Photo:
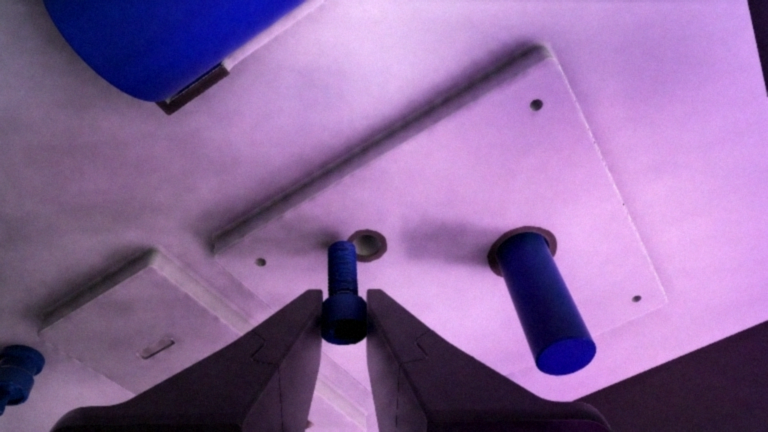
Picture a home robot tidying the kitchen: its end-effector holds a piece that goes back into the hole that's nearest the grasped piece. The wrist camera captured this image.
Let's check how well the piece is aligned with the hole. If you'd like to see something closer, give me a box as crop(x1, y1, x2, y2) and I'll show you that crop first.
crop(270, 210, 410, 350)
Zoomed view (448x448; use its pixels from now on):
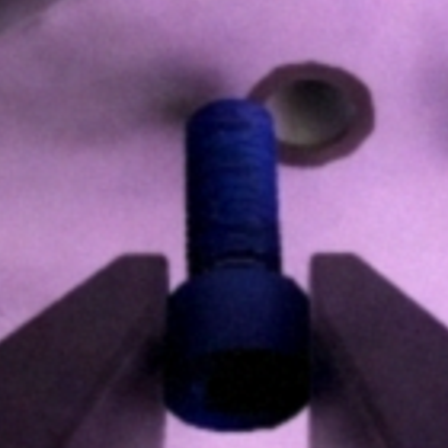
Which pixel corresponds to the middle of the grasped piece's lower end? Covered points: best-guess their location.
(229, 127)
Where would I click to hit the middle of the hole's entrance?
(308, 116)
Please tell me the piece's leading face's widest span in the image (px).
90 px
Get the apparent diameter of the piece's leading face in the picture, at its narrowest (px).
59 px
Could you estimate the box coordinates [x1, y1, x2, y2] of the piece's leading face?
[184, 97, 274, 156]
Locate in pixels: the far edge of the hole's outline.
(310, 151)
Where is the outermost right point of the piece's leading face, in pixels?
(275, 123)
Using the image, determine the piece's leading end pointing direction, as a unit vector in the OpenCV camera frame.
[-0.08, -0.72, 0.69]
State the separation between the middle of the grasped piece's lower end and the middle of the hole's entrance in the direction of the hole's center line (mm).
4 mm
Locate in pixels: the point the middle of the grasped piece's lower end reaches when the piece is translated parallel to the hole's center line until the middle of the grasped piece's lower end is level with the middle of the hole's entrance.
(228, 100)
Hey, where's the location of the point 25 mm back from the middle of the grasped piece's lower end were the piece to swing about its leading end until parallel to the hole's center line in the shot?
(242, 334)
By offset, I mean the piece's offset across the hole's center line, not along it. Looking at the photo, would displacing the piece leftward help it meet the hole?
No
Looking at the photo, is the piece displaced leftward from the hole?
Yes
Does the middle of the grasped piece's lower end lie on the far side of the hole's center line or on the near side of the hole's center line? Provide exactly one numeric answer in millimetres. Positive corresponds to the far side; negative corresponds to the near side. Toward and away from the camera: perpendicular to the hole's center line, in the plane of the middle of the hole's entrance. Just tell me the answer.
-3
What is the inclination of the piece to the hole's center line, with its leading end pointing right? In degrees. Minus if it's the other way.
1.4
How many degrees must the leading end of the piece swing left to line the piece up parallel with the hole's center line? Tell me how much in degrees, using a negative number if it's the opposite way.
1.4
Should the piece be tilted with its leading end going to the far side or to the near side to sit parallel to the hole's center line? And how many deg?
Far side, 7.9°
